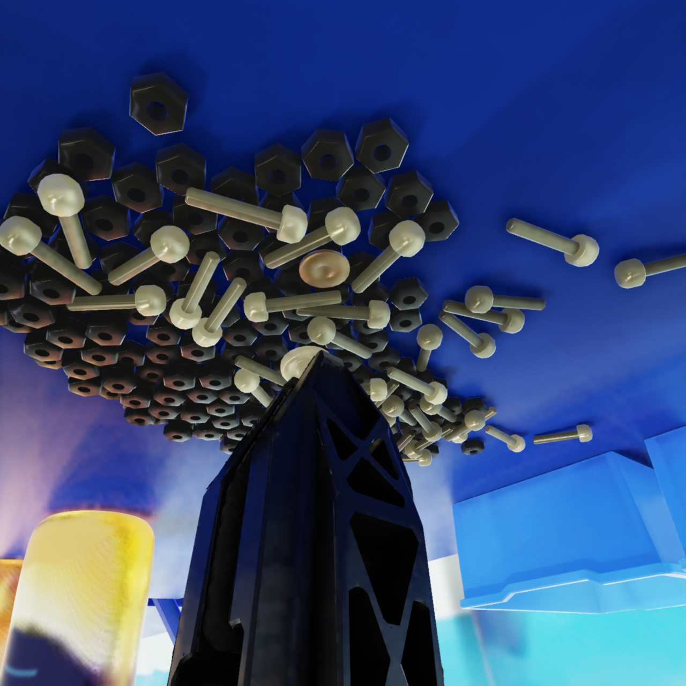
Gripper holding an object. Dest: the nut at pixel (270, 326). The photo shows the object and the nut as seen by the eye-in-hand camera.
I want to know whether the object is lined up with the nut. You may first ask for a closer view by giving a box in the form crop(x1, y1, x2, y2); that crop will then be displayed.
crop(230, 260, 410, 440)
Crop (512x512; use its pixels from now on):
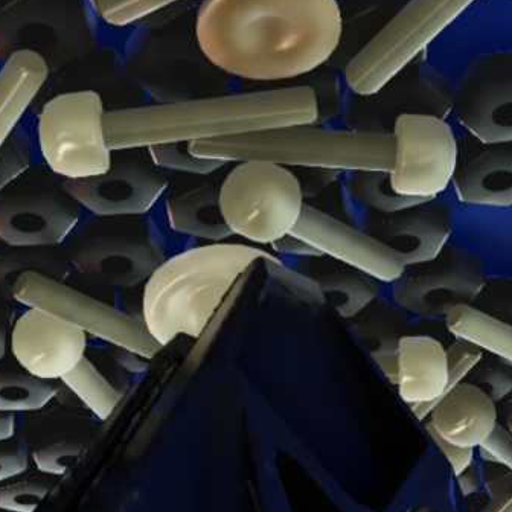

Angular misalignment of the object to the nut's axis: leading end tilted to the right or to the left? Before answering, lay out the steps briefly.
Leading end at (218, 294)
10 mm back along its center line: (231, 398)
If it were straight, that would be at (220, 409)
The difference has a component of 9.7 px to the right
At about 13.67 px/mm, that's 9.7 / 13.67 = 0.7 mm
Its tail end leans asin(0.7 / 10) = 4° that way, so its leading end points to the left
So: left

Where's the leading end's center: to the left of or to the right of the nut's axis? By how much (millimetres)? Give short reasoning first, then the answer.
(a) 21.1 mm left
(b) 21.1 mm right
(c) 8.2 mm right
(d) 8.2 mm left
Leading end at (218, 294), nut at (115, 190)
Gap along the axis ≈ 10.3 mm
Pushed straight on, it lands at (216, 188)
Its miss has a component of 100.8 px to the right
Scale that way ≈ 12.34 px/mm
Offset = 100.8 / 12.34 = 8.2 mm
So: c

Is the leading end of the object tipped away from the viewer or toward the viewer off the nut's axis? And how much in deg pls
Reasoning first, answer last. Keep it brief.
If it were straight, the object would be seen about 58° from end-on
It's seen about 50° from end-on
Its tail end leans 58 - 50 = 8° toward the viewer, so its leading end points away from the viewer
So: away, 8°
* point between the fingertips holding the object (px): (235, 337)
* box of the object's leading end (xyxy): [144, 244, 291, 340]
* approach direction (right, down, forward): [-0.06, -0.82, 0.56]
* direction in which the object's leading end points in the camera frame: [-0.14, -0.73, 0.67]
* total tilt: 9°
